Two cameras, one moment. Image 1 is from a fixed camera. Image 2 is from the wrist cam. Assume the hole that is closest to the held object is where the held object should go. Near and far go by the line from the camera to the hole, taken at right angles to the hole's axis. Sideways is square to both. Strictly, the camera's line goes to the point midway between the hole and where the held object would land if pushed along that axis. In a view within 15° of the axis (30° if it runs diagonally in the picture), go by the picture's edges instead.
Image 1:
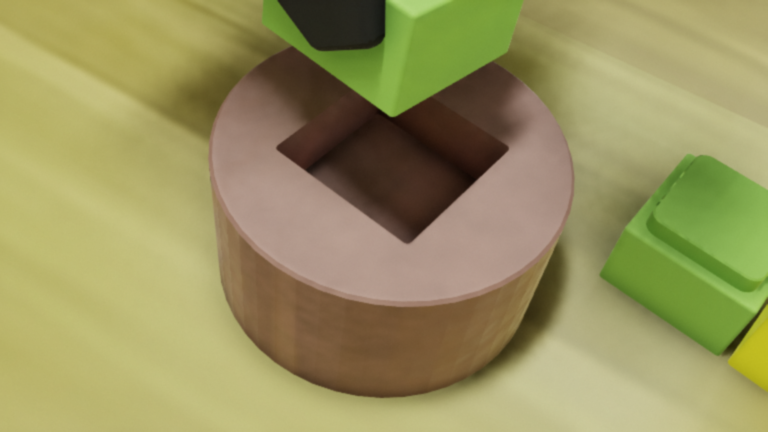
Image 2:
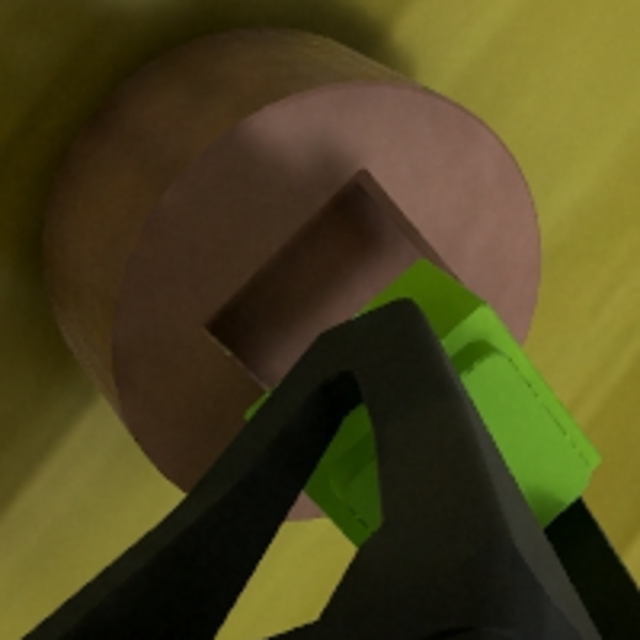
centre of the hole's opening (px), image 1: (394,148)
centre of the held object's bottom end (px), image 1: (386,38)
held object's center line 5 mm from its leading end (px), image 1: (391,14)
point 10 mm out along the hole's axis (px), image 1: (400,112)
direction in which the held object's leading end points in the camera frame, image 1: [-0.16, 0.68, 0.71]
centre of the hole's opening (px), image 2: (346,314)
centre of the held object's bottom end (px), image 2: (397,410)
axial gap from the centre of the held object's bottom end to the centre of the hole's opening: 25 mm
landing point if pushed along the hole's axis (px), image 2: (320,339)
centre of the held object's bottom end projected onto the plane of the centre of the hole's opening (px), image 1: (374,133)

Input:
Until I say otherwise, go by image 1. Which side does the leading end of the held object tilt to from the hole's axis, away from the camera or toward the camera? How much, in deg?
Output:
6.3° toward

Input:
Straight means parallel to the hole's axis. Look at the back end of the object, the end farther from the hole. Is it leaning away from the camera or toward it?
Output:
Away

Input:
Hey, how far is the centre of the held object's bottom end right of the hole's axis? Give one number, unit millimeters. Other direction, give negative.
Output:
-5

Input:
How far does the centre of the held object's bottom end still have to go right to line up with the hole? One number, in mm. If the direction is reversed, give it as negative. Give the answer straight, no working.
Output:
5

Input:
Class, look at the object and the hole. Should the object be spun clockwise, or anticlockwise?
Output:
anticlockwise

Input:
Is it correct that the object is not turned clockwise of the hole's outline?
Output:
No

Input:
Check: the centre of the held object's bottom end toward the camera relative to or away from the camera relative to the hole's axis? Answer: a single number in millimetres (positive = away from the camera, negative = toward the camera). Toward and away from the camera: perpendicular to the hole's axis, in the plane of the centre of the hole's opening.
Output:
3

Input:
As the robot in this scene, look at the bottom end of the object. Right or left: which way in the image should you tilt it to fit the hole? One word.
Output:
right

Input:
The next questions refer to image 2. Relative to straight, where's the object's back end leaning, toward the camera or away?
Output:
It's leaning toward the camera.

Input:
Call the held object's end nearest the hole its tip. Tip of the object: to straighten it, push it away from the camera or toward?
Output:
Toward
